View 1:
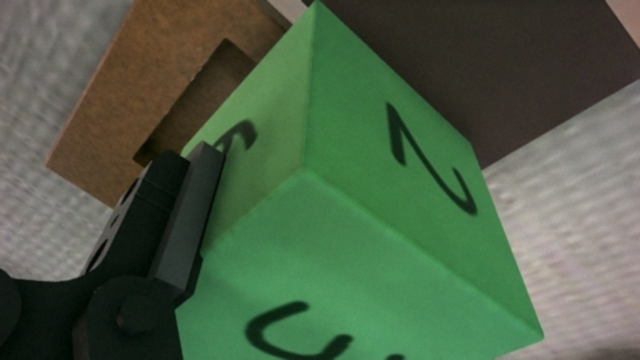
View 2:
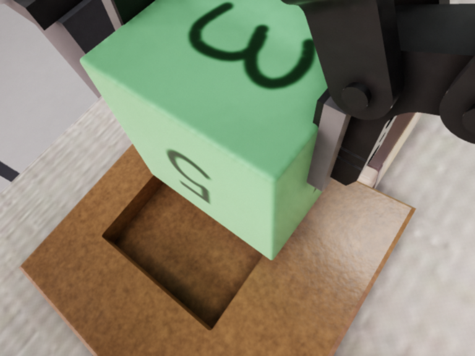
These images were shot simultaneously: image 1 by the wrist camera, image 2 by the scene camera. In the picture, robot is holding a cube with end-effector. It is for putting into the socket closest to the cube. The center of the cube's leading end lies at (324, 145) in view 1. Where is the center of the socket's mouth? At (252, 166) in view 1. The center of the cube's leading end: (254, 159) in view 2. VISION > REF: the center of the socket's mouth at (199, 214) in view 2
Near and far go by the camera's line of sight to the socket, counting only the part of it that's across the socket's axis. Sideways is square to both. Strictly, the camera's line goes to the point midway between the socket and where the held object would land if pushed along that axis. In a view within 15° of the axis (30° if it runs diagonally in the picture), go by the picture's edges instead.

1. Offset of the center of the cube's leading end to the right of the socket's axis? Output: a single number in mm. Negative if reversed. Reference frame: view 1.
20.8
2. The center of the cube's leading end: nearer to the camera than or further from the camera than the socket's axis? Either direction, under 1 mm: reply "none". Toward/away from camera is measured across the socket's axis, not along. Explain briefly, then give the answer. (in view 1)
View 1: leading end at (324, 145), socket at (252, 166)
View 2: leading end at (254, 159), socket at (199, 214)
Let g be the gap along the axis, d the offset away from view 1's camera, and s the offset to the right in view 1
s ≈ 20.8 mm
In view 1 it looks -15.7 mm out along the axis: 0.68 g + 0.73 d - 0.07 s = -15.7
In view 2 it looks 3.2 mm out along the axis: 0.5 g - 0.51 d - 0.7 s = 3.2
Solving: g = 8.0 mm, d = -27.0 mm
Answer: nearer
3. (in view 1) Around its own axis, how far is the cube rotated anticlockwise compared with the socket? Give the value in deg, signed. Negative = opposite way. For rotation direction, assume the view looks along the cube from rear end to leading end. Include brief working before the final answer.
Across its leading end, its midline runs from (240, 82) to (393, 196)
Matched to the socket, that would run from (239, 83) to (394, 195)
So it's rolled about 1° clockwise
Answer: -1
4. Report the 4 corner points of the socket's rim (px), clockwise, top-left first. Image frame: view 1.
(225, 36), (386, 174), (270, 253), (131, 159)
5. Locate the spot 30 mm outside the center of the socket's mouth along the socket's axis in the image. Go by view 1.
(225, 224)
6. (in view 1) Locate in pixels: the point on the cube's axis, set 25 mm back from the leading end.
(323, 200)
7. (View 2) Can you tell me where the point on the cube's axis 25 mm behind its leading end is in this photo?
(251, 124)
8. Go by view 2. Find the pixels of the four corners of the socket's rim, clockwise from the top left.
(192, 129), (307, 190), (210, 331), (100, 235)
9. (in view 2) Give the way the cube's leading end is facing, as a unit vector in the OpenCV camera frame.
[0.09, 0.47, 0.88]
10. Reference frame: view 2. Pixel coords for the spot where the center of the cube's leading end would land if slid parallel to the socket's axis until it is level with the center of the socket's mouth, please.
(257, 168)
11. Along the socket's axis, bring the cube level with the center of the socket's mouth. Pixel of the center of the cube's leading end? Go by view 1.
(328, 131)
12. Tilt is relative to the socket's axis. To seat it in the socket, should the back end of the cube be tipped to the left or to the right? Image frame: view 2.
left
